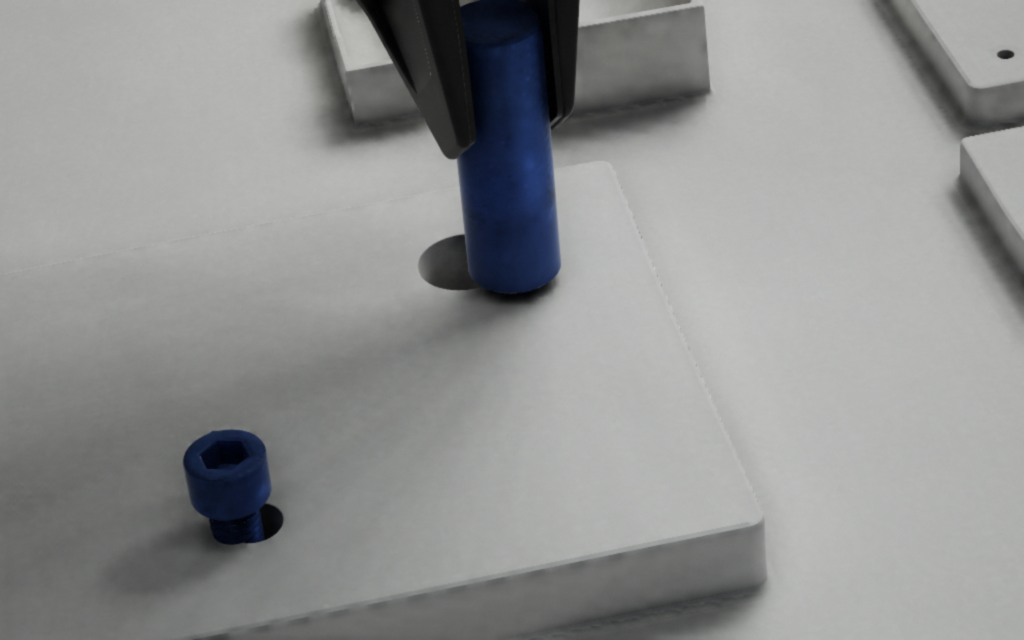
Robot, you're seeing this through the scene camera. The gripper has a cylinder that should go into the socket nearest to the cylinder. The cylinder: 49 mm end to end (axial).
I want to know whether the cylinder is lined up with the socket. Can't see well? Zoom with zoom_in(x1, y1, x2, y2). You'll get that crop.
zoom_in(380, 70, 800, 490)
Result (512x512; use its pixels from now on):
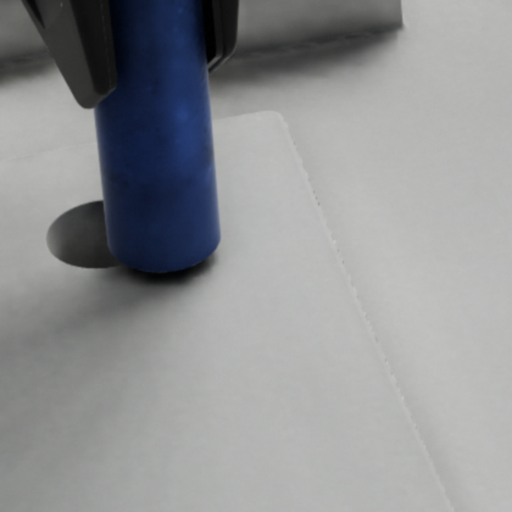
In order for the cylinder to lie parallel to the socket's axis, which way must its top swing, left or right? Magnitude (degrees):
1° left
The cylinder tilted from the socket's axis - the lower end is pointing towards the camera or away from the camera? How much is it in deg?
0°
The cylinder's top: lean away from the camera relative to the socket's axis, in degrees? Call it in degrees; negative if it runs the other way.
0
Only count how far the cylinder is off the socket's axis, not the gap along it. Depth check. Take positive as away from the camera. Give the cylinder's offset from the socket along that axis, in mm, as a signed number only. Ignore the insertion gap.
-6.8
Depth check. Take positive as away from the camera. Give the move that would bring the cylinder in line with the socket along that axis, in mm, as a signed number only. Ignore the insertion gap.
+6.8
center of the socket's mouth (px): [103, 233]
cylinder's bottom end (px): [164, 242]
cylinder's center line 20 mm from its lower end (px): [153, 123]
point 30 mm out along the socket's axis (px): [79, 54]
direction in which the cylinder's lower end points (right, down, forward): [0.08, 0.80, 0.60]
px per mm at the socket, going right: 7.0
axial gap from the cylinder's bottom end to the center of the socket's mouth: 1.8 mm
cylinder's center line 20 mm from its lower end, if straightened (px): [150, 123]
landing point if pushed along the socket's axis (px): [165, 252]
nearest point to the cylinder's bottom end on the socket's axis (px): [102, 222]
